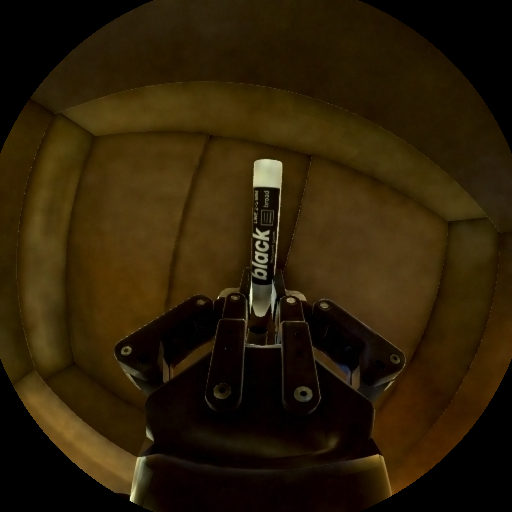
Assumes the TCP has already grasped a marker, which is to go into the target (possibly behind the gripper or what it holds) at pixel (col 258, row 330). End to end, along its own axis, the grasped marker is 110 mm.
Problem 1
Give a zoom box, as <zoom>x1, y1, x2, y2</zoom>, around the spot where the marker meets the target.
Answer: <zoom>190, 240, 310, 360</zoom>
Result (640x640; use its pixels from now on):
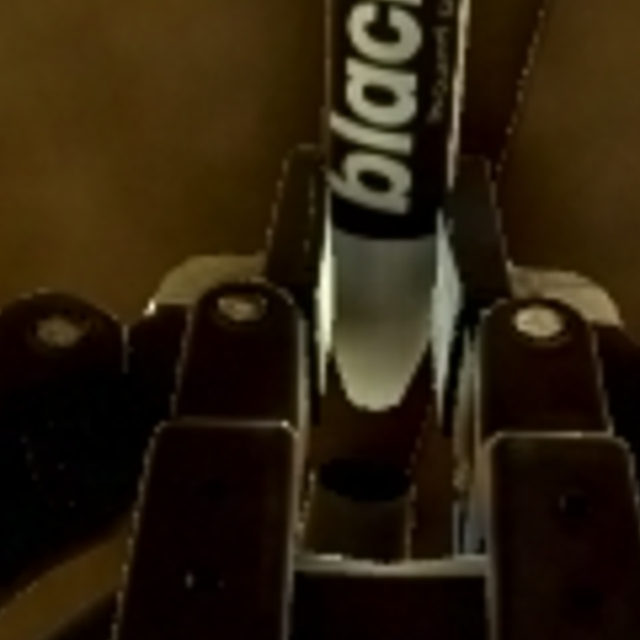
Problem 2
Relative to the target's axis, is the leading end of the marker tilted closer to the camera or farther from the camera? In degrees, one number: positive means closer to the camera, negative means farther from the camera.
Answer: -12
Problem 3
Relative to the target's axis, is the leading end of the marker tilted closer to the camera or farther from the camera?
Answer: Farther
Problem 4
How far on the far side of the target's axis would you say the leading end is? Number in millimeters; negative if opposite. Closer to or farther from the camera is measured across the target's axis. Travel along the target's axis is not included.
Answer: -0.2
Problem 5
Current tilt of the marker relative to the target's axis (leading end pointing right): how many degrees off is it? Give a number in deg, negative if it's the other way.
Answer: 4
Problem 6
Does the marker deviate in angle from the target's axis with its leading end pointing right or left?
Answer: Right
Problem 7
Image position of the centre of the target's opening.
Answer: [363, 480]
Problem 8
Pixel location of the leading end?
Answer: [374, 393]
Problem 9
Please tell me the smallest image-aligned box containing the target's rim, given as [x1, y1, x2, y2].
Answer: [314, 460, 411, 502]
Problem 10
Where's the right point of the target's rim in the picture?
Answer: [411, 486]
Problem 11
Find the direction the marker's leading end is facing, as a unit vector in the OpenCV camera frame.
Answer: [-0.04, 0.96, 0.26]
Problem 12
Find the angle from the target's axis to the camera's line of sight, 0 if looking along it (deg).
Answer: 65
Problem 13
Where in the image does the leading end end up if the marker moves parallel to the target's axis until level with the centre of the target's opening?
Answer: [362, 481]
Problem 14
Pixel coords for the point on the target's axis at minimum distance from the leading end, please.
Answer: [375, 393]
